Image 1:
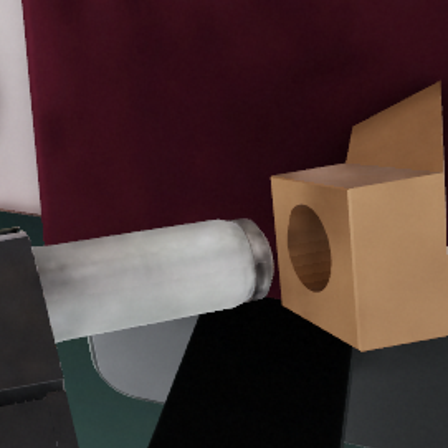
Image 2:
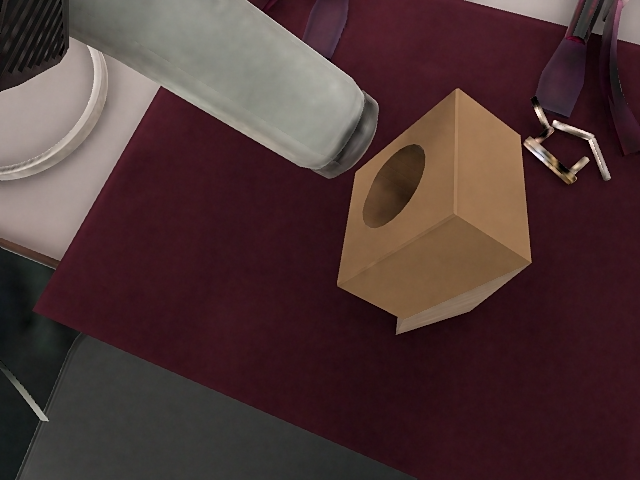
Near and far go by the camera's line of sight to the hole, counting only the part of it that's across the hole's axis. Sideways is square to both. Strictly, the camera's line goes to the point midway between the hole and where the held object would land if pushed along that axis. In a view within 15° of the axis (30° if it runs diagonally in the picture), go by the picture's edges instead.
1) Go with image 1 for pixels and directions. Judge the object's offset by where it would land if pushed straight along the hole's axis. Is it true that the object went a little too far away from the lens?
No
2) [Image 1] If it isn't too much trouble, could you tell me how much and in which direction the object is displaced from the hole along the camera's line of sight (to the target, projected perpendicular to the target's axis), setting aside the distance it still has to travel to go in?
4.8 mm toward the camera
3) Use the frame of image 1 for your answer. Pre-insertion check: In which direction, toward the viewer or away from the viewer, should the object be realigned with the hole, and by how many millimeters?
Away from the viewer, 4.8 mm
